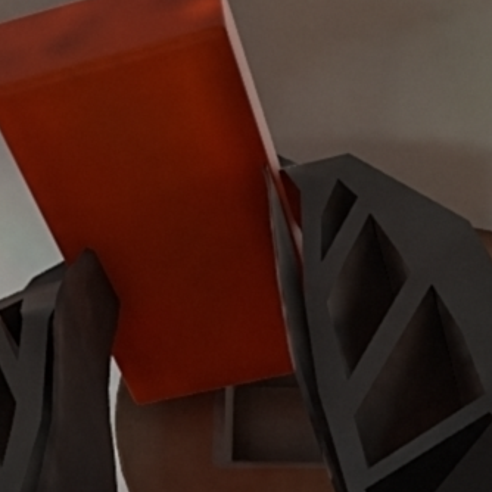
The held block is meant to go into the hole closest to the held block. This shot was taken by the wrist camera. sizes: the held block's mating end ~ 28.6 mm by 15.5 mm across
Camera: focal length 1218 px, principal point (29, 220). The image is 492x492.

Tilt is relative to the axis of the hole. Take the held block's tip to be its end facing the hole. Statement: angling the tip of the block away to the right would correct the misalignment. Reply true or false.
false

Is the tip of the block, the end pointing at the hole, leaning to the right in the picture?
Yes

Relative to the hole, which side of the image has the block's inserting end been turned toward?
Right

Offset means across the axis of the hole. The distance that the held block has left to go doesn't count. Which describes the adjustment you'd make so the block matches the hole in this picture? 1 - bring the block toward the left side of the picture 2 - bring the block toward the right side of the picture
2

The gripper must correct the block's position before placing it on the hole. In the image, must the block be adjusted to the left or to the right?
To the right

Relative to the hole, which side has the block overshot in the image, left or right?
Left

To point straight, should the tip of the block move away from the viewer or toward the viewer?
away

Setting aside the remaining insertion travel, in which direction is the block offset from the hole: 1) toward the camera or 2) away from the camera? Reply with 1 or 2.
2

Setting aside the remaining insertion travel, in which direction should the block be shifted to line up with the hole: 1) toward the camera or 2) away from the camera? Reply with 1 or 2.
1

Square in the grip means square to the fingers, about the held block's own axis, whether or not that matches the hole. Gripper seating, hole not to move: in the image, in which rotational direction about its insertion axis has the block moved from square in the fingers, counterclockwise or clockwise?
Counterclockwise

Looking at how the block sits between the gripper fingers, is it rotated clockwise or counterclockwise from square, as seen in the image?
Counterclockwise

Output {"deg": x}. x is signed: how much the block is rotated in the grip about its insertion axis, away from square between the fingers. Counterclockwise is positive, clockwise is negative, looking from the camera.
{"deg": 3}

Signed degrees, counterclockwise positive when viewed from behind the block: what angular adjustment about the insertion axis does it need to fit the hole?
-9

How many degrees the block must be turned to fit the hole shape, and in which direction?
9° clockwise
